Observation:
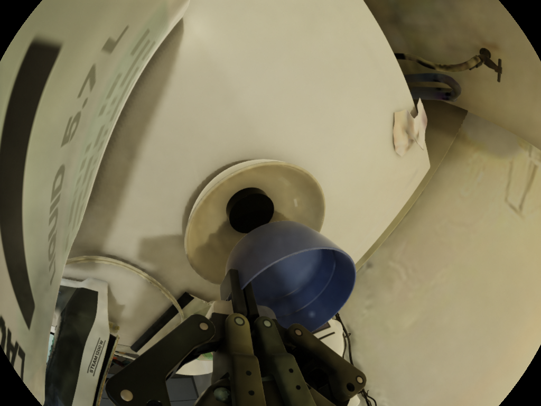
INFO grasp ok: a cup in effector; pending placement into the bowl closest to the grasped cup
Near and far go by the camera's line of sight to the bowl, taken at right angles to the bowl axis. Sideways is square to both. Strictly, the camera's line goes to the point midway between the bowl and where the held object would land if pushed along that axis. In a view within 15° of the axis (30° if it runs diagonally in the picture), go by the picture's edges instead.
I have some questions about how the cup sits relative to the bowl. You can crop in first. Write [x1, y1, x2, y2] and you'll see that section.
[100, 50, 370, 320]
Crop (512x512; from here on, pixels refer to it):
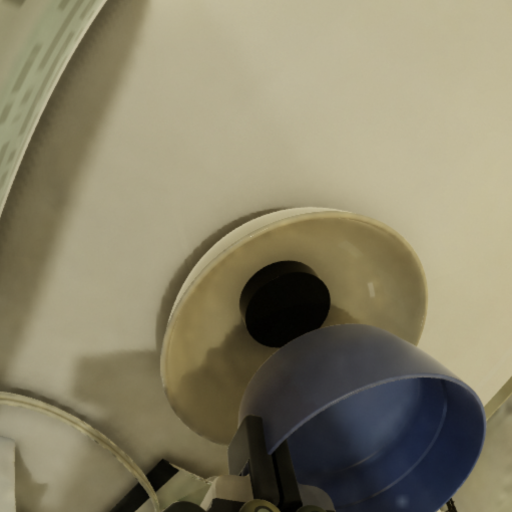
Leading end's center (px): [333, 408]
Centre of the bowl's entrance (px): [308, 354]
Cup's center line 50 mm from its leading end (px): [377, 479]
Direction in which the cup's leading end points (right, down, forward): [-0.33, -0.35, 0.88]
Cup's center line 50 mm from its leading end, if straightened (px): [383, 489]
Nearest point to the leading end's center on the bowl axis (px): [323, 379]
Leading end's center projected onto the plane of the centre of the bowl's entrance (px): [319, 384]

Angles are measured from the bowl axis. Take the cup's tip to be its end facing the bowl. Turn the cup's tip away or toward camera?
toward

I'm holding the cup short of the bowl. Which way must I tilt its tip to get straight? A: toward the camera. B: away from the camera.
A

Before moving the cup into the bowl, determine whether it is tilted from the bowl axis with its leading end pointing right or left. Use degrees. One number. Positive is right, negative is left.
0

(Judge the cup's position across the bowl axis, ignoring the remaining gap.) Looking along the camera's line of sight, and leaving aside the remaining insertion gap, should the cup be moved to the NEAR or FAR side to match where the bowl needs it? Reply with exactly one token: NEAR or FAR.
NEAR

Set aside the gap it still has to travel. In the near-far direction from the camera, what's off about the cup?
It's too far from the camera.
